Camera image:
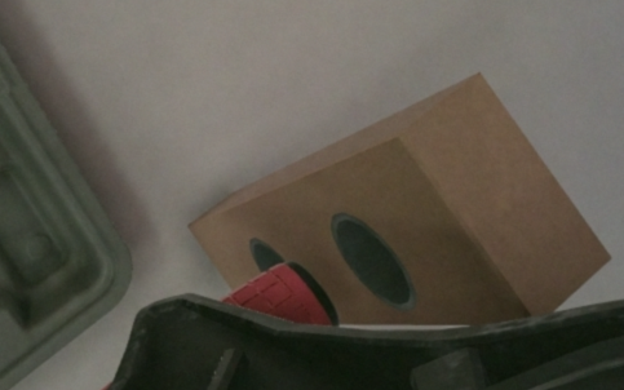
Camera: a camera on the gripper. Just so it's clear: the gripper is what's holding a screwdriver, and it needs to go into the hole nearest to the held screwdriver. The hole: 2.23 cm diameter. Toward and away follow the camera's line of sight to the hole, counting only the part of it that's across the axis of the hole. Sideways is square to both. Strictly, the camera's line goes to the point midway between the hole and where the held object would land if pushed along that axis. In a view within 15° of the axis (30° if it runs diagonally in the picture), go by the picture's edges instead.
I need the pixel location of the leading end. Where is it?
[319, 289]
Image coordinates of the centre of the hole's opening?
[372, 262]
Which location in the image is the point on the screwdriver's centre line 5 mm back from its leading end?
[301, 302]
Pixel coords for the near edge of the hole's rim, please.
[388, 249]
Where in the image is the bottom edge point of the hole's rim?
[406, 303]
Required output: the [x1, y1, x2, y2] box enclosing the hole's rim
[336, 220, 409, 304]
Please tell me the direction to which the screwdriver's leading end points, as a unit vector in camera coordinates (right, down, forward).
[0.81, -0.55, 0.20]
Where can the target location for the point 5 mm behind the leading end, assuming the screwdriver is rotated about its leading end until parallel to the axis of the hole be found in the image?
[302, 303]
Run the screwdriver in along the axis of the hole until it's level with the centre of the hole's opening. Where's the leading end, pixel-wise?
[361, 256]
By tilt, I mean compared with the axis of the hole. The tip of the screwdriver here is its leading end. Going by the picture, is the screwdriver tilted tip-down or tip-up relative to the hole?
tip-down
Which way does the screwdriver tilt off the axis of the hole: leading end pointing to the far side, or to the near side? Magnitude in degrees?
near side, 7°
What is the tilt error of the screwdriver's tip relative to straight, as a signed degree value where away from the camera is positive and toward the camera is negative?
-7°
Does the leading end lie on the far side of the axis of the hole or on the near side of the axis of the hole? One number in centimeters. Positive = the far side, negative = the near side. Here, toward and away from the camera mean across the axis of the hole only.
0.27
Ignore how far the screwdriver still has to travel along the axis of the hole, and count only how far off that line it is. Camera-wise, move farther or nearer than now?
Nearer
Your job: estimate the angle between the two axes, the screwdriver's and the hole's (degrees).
7°
